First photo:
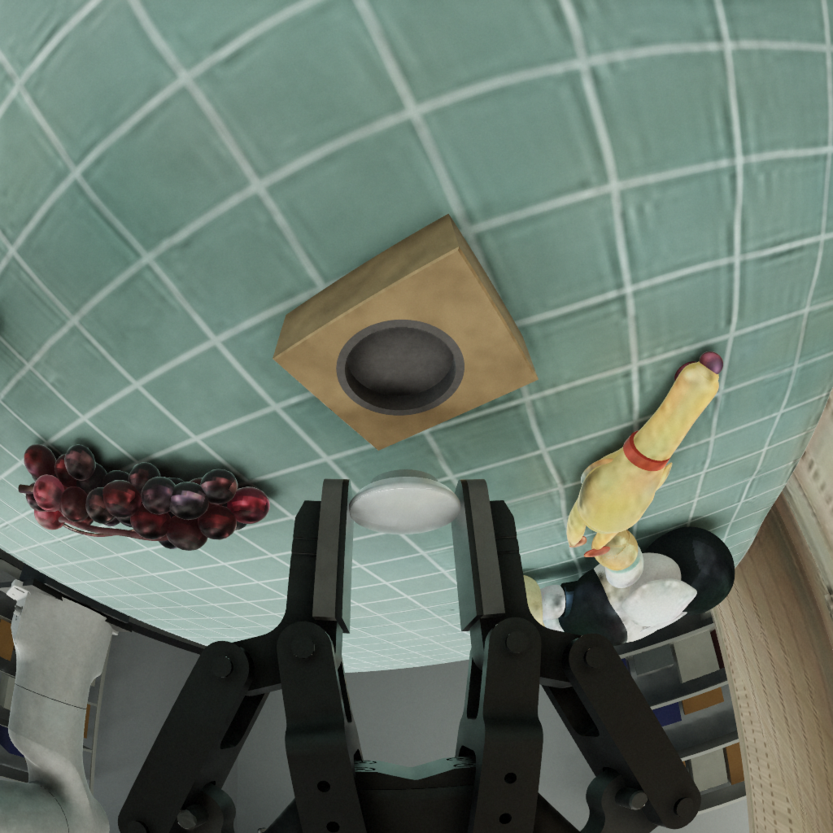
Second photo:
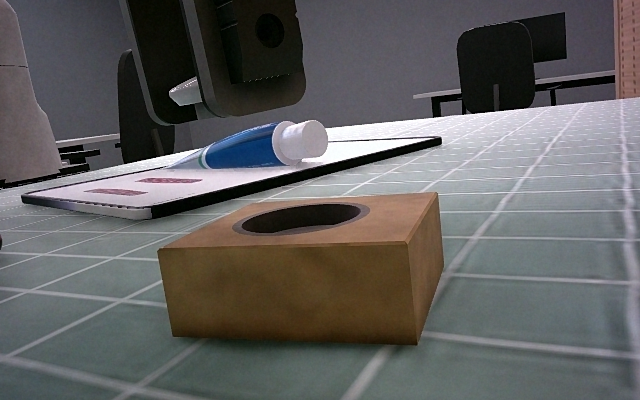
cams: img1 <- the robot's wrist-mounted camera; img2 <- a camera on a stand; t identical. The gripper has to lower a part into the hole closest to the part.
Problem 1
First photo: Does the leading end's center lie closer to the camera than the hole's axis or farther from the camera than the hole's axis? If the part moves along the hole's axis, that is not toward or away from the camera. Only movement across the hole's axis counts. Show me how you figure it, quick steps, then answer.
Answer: The first photo: leading end at (404, 487), hole at (400, 372)
The second photo: leading end at (237, 111), hole at (301, 217)
Let g be the gap along the axis, d the offset away from the first photo's camera, and s the offset to the right in the first photo
s ≈ -0.2 mm
In the first photo it looks 31.0 mm out along the axis: 0.67 g + 0.74 d = 31.0
In the second photo it looks 27.6 mm out along the axis: 0.98 g - 0.12 d - 0.17 s = 27.6
Solving: g = 29.9 mm, d = 14.8 mm
Answer: Farther

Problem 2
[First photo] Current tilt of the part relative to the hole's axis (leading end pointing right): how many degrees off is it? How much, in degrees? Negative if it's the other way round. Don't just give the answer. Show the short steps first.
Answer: Leading end at (404, 487)
10 mm back along its center line: (405, 521)
If it were straight, that would be at (405, 519)
The difference has a component of 0.2 px left
At about 3.87 px/mm, that's 0.2 / 3.87 = 0.1 mm
Its rear end leans asin(0.1 / 10) = 1° that way, so its leading end points right
Answer: 1

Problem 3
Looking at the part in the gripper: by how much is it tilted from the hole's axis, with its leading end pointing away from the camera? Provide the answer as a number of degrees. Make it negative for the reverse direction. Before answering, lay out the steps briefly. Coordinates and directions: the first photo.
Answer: Leading end at (404, 487)
10 mm back along its center line: (405, 521)
If it were straight, that would be at (405, 519)
The difference has a component of 1.4 px farther from the camera
At about 1.82 px/mm, that's 1.4 / 1.82 = 0.8 mm
Its rear end leans asin(0.8 / 10) = 5° that way, so its leading end points closer to the camera
Answer: -5
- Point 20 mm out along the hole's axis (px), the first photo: (402, 424)
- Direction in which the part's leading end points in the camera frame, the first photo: [-0.04, -0.79, 0.61]
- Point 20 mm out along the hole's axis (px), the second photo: (291, 143)
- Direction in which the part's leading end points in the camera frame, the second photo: [0.19, 0.96, 0.22]
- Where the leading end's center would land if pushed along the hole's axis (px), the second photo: (254, 230)
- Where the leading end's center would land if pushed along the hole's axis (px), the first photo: (401, 407)

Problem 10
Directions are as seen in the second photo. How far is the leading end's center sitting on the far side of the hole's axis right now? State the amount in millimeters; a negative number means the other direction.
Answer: -7.8
